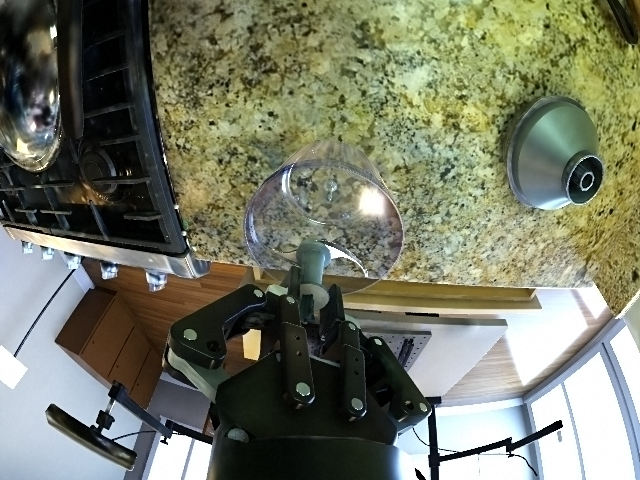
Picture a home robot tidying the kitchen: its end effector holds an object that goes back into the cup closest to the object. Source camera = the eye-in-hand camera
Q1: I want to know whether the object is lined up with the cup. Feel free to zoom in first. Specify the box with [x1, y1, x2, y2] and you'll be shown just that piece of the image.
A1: [230, 110, 500, 380]
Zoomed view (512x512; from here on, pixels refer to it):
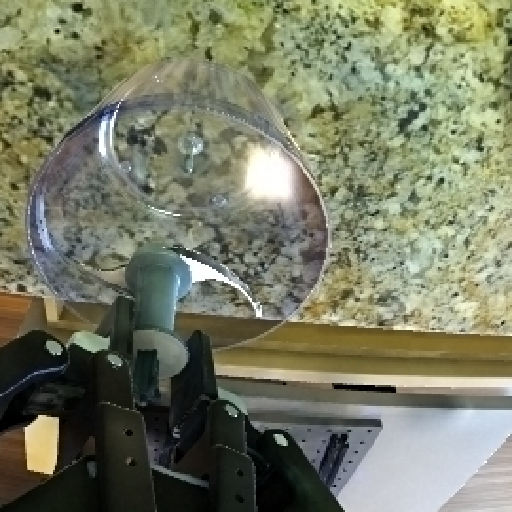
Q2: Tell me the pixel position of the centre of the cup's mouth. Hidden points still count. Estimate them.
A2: [174, 249]
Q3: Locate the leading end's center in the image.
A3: [159, 265]
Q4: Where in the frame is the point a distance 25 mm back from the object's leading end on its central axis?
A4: [156, 301]
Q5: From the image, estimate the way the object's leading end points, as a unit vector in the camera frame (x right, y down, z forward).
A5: [0.04, -0.54, 0.84]
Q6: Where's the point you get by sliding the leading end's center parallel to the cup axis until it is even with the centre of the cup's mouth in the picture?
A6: [160, 263]
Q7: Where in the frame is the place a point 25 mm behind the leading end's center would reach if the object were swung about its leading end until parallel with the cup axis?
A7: [152, 305]
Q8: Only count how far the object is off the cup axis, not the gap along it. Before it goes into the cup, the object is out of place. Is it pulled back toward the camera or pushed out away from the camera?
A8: Pushed out
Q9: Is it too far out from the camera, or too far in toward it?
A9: Too far out from the camera, 9.3 mm.
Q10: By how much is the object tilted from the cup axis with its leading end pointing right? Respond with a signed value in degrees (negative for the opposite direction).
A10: -3
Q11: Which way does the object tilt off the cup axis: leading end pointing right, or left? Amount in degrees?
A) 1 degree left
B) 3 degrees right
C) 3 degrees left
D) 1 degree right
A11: C
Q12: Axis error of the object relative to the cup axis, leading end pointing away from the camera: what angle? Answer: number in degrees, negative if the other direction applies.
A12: 6
